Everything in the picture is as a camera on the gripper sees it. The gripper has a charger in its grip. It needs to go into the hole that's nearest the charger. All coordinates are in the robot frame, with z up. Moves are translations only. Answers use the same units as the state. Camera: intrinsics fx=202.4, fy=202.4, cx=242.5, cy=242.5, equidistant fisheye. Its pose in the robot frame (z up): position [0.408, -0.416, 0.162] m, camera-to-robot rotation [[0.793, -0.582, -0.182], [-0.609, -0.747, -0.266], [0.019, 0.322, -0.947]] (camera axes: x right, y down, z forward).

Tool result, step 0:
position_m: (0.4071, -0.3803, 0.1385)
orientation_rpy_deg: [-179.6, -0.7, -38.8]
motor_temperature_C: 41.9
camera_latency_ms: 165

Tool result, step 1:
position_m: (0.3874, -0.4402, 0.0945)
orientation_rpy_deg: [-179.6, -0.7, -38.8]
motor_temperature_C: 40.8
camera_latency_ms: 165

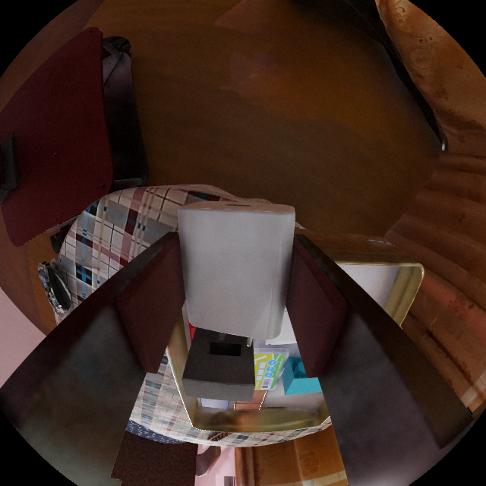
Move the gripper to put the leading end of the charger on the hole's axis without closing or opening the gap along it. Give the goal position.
(0.3836, -0.4368, 0.0966)
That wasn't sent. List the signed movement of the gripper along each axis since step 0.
(-0.0197, -0.0599, -0.0440)
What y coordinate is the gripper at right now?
-0.4402
